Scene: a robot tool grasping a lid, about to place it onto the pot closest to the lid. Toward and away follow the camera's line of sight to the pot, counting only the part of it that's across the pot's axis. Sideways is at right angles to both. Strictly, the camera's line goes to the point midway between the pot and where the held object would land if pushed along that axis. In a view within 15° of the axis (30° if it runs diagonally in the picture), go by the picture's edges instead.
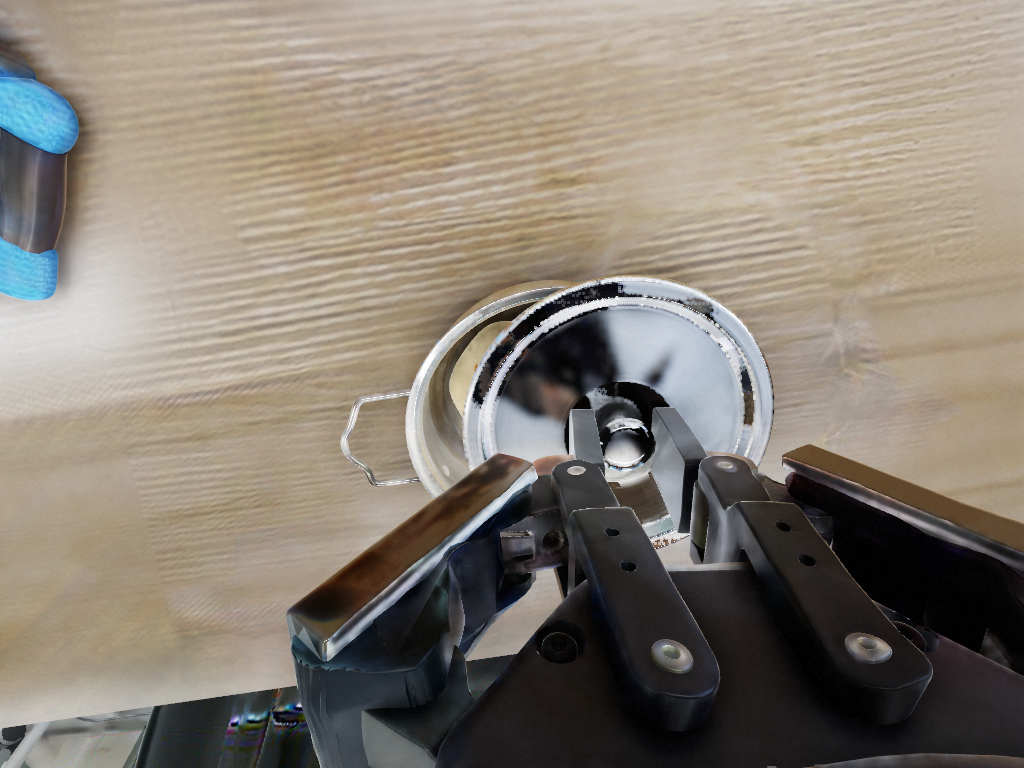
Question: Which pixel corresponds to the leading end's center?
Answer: (616, 427)
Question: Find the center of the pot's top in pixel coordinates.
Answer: (555, 430)
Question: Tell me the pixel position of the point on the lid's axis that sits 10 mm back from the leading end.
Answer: (623, 442)
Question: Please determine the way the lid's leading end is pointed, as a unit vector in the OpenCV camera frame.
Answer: [-0.03, -0.37, 0.93]
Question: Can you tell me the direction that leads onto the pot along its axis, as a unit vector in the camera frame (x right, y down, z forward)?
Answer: [-0.07, -0.45, 0.89]
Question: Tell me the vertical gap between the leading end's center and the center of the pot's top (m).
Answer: 0.0061
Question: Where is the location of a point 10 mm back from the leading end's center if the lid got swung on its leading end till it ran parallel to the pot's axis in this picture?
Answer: (624, 444)
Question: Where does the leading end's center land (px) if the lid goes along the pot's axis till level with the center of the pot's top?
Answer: (612, 417)
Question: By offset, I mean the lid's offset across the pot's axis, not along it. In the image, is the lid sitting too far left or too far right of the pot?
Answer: Right
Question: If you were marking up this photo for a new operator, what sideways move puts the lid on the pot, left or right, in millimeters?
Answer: Left, 19.1 mm
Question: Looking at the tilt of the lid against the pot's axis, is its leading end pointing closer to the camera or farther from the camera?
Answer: farther
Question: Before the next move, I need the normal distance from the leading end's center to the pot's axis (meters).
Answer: 0.0193
